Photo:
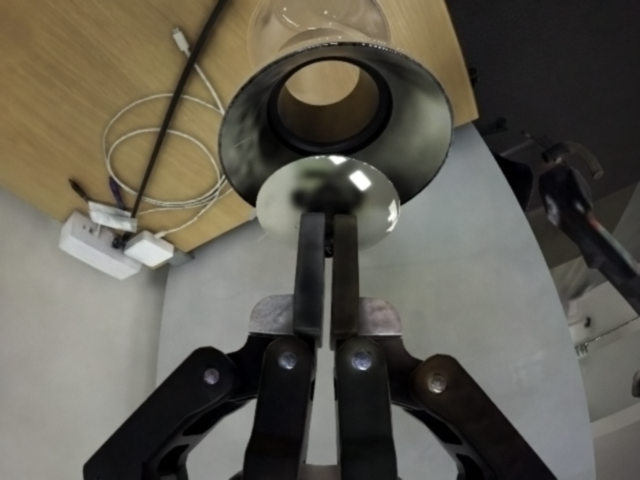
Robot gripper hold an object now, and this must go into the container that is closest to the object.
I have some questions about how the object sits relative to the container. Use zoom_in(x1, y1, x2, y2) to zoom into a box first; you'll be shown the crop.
zoom_in(120, 0, 510, 390)
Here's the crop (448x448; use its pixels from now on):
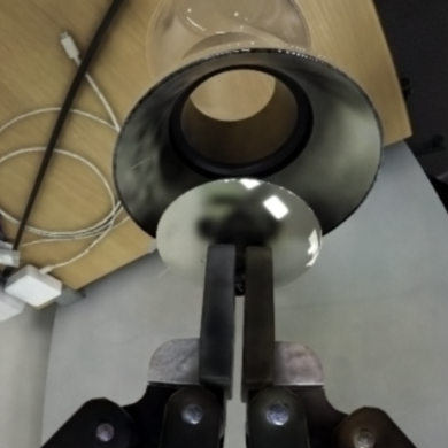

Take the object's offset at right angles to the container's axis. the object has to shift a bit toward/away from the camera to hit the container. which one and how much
toward, 16.3 mm

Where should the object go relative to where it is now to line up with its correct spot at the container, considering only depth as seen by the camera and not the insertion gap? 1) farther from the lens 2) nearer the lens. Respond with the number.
2

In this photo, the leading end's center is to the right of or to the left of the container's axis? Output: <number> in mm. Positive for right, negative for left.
-7.2

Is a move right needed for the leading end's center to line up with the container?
yes

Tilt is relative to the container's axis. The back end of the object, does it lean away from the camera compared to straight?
No

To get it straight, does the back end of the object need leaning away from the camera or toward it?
Away from the camera

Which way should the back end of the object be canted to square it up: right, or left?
It should be canted right.
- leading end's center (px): (239, 231)
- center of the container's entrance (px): (254, 178)
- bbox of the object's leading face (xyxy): [170, 174, 307, 274]
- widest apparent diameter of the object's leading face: 137 px
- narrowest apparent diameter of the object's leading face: 100 px
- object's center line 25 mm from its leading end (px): (238, 294)
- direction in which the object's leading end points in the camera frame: [0.02, -0.78, 0.63]
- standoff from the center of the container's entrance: 5.8 mm
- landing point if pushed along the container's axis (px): (237, 217)
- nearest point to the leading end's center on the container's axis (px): (257, 191)
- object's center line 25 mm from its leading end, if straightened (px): (247, 299)
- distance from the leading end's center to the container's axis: 17.8 mm
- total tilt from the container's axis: 8.7°
